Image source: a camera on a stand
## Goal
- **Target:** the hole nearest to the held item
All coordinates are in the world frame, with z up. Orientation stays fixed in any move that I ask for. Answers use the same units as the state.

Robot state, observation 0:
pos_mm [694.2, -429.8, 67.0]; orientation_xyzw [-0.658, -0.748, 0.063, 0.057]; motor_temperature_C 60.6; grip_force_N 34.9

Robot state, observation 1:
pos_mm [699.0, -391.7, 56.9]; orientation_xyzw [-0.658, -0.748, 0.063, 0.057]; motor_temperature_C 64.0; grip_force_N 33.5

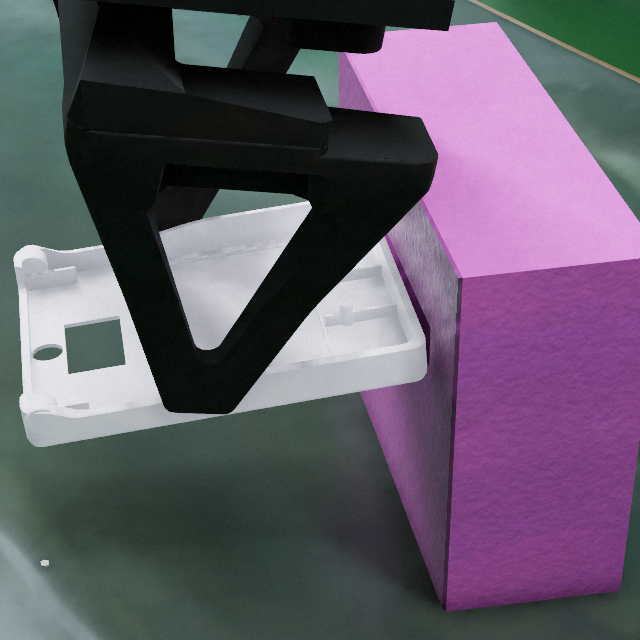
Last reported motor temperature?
64.0 C
